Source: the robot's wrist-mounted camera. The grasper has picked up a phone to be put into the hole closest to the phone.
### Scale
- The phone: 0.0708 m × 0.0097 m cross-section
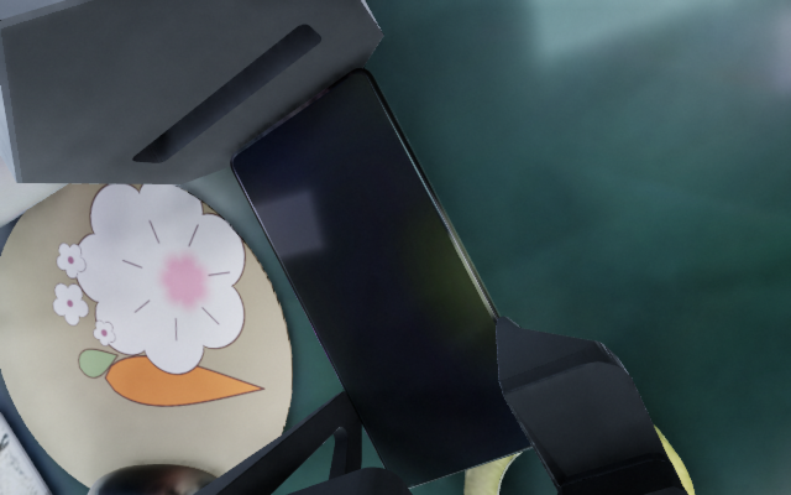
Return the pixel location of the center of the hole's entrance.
(223, 101)

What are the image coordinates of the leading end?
(295, 114)

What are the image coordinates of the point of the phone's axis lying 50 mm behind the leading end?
(351, 223)

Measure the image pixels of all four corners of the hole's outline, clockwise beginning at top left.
(128, 161), (304, 20), (324, 39), (162, 163)

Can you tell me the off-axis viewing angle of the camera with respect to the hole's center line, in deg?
63°

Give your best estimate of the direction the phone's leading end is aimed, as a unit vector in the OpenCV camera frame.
[-0.46, -0.89, 0.02]

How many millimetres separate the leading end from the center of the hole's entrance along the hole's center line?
2.5 mm

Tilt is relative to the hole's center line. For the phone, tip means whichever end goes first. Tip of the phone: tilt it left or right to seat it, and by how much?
Left by 2°

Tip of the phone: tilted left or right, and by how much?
Right by 2°

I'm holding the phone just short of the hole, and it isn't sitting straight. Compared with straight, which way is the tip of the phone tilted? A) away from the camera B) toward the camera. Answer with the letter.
A

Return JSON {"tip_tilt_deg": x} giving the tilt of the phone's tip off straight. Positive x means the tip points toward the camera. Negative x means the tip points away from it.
{"tip_tilt_deg": -2}

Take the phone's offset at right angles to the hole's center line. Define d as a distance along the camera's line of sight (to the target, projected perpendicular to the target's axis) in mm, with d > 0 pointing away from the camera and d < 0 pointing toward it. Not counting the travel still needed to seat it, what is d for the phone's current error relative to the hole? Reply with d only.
28.6

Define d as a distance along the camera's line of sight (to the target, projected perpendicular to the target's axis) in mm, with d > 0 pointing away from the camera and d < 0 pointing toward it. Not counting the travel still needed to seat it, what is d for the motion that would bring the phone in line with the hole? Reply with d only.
-28.6

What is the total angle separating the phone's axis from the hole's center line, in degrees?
3°
